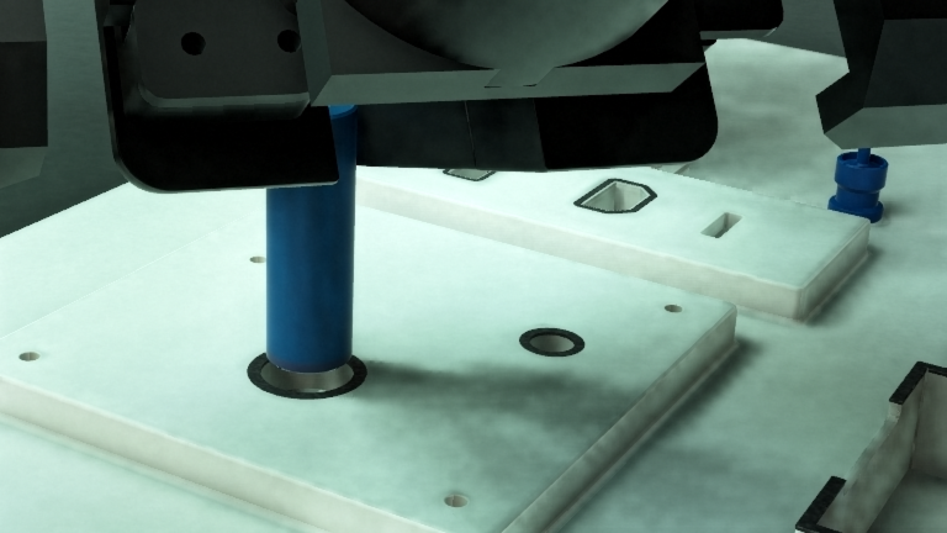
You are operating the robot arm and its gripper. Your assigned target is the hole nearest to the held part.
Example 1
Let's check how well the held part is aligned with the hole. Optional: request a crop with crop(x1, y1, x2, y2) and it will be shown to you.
crop(150, 160, 430, 440)
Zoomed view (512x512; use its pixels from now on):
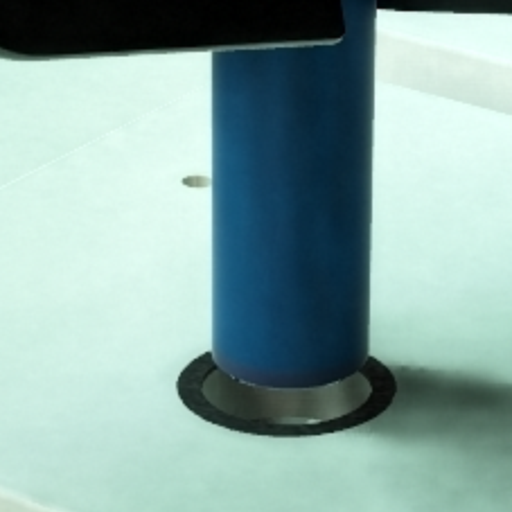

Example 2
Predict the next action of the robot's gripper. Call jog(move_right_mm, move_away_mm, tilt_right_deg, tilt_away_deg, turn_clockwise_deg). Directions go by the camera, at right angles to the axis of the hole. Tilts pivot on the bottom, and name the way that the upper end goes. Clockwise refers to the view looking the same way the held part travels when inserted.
jog(-0.3, 0.1, 0, 1, 0)
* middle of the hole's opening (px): (286, 385)
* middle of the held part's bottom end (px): (290, 355)
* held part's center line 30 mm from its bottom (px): (293, 80)
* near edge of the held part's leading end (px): (289, 393)
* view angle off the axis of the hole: 62.9°
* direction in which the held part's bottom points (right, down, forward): [-0.05, 0.91, 0.42]
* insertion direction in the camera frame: [-0.05, 0.92, 0.40]
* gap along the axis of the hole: 3.3 mm
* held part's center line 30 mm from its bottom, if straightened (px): (295, 77)
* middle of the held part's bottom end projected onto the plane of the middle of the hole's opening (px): (289, 385)
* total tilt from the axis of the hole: 1.3°
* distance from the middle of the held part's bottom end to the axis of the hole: 0.3 mm
